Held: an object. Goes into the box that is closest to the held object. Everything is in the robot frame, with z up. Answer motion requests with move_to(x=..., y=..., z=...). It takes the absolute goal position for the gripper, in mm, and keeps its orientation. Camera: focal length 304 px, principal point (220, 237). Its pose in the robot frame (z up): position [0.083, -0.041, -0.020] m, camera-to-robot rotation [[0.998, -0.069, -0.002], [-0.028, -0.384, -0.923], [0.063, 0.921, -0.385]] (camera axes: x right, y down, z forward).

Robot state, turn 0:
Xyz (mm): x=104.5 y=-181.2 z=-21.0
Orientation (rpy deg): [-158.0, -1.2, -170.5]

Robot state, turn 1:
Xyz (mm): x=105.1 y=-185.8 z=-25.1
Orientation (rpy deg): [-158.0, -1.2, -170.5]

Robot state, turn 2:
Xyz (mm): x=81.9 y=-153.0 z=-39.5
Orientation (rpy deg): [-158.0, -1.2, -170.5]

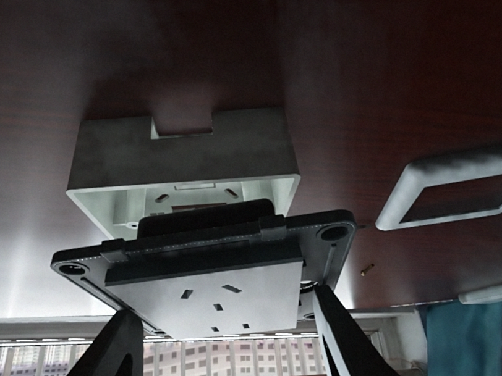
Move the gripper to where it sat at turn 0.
move_to(x=104.5, y=-181.2, z=-21.0)
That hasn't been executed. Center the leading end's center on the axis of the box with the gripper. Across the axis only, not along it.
move_to(x=70.8, y=-178.4, z=-39.5)
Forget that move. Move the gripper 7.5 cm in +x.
move_to(x=156.9, y=-153.0, z=-39.5)
